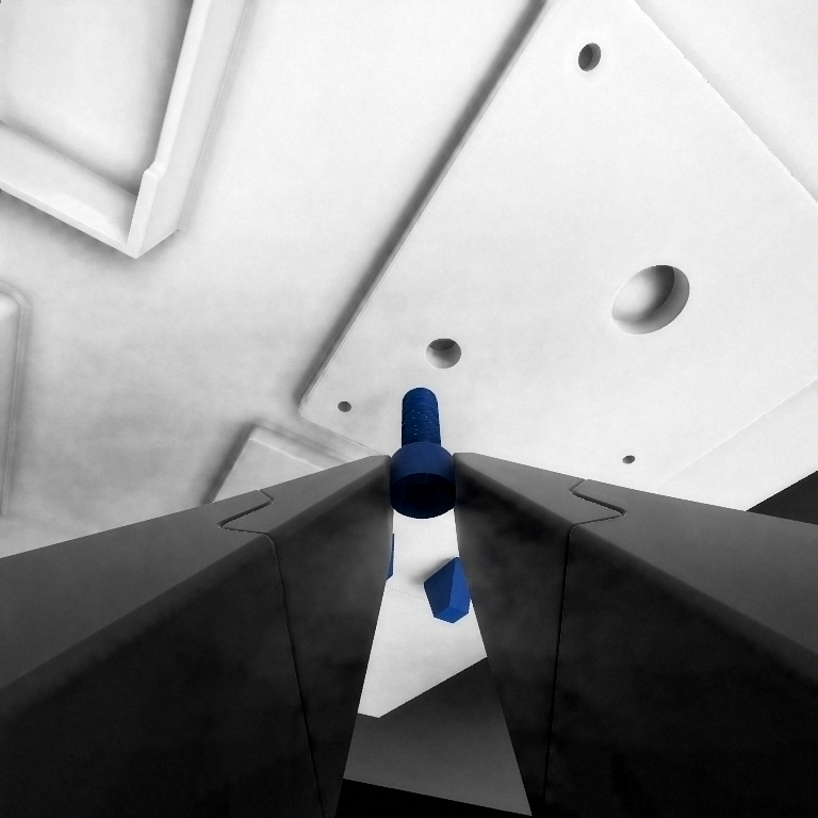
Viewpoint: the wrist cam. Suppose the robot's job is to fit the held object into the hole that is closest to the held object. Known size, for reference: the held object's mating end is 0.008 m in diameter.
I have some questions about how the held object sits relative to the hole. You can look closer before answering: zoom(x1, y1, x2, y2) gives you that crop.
zoom(300, 310, 520, 530)
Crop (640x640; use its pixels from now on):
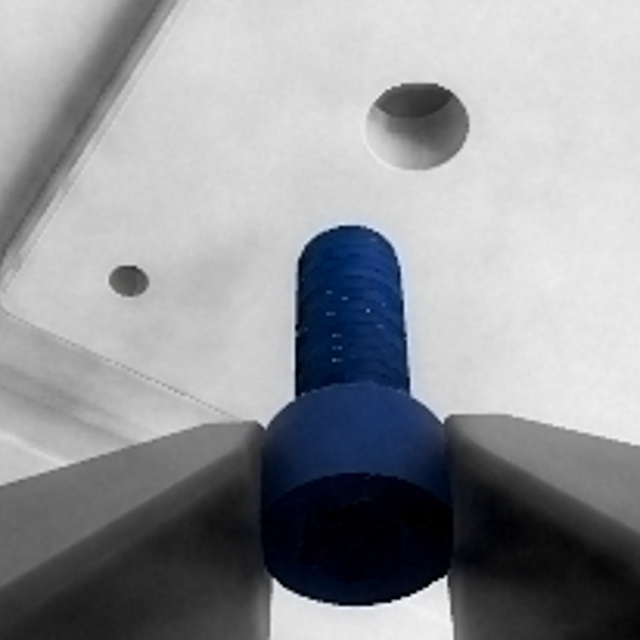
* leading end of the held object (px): (348, 267)
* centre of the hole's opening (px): (416, 128)
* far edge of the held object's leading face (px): (352, 307)
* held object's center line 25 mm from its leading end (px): (355, 507)
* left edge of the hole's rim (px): (364, 131)
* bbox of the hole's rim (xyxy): [365, 83, 467, 171]
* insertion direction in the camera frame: [0.01, -0.62, 0.78]
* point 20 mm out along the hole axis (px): (430, 267)
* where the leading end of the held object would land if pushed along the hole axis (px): (346, 150)
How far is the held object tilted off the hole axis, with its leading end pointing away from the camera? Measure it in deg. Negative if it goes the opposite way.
0
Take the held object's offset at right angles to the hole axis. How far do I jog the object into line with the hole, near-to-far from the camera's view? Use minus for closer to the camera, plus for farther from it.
-2 mm
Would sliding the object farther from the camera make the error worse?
Yes
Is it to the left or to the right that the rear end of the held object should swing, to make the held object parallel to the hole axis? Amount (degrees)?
0 deg
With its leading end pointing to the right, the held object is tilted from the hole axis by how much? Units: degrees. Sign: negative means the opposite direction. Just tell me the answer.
0
